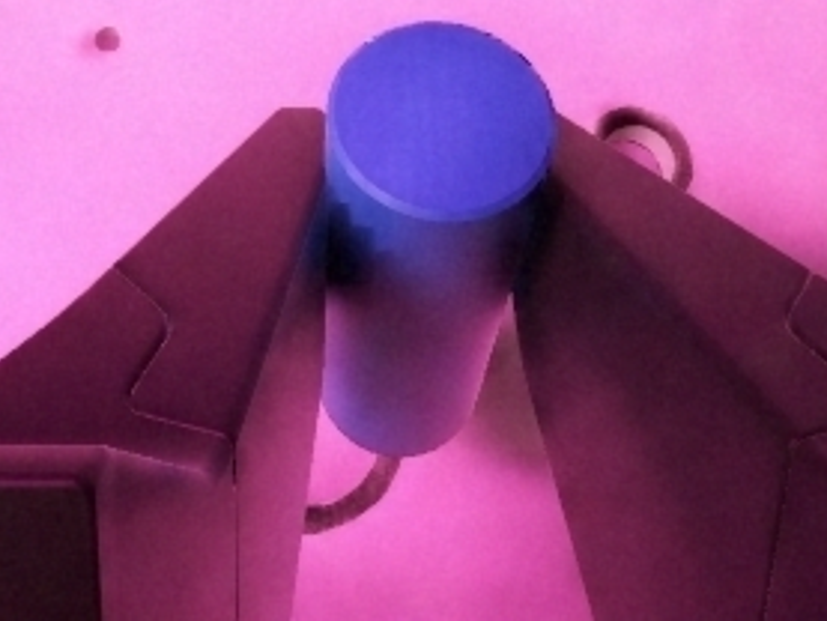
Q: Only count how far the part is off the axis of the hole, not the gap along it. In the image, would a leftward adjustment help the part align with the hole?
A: Yes

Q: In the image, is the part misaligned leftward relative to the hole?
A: No

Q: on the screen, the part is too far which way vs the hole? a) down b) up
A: b

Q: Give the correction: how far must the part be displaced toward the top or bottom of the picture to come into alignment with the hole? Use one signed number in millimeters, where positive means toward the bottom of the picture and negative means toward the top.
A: +4.4 mm

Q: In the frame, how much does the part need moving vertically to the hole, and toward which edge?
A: 4.4 mm, toward the bottom edge

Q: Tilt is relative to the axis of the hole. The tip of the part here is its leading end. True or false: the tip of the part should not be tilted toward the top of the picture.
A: False

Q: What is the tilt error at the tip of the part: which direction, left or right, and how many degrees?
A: Left, 4°
